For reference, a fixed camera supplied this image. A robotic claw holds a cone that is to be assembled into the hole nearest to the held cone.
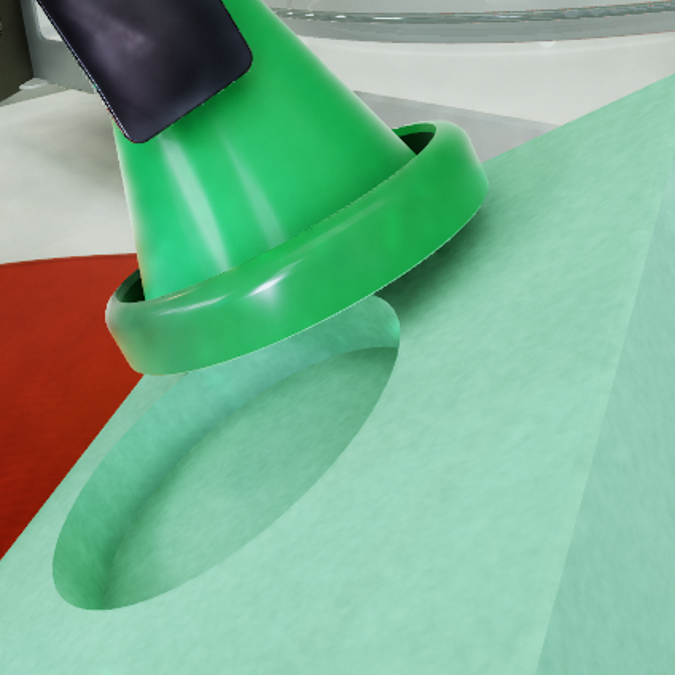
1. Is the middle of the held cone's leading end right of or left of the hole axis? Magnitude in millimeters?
right, 29.8 mm
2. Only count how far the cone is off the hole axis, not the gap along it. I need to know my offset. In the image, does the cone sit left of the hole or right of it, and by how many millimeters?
Right of it, 29.8 mm
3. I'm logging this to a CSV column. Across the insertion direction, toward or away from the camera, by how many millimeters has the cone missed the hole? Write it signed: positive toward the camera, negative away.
-14.1
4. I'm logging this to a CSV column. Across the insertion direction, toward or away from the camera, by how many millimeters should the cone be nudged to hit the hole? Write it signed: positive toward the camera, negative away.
14.1
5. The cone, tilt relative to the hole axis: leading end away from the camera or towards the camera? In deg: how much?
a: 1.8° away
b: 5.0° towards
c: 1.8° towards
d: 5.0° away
c
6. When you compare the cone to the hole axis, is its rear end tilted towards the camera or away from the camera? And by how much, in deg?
away, 1.8°
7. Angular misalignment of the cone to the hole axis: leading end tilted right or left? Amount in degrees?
left, 10.2°
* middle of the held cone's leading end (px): (298, 269)
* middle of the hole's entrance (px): (213, 435)
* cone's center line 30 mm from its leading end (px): (220, 118)
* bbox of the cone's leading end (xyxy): [130, 173, 488, 377]
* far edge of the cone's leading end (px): (259, 248)
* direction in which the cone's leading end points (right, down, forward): [0.48, 0.84, 0.26]
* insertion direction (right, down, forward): [0.63, 0.73, 0.28]
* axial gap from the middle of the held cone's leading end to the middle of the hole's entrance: 9.0 mm
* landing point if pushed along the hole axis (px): (326, 306)
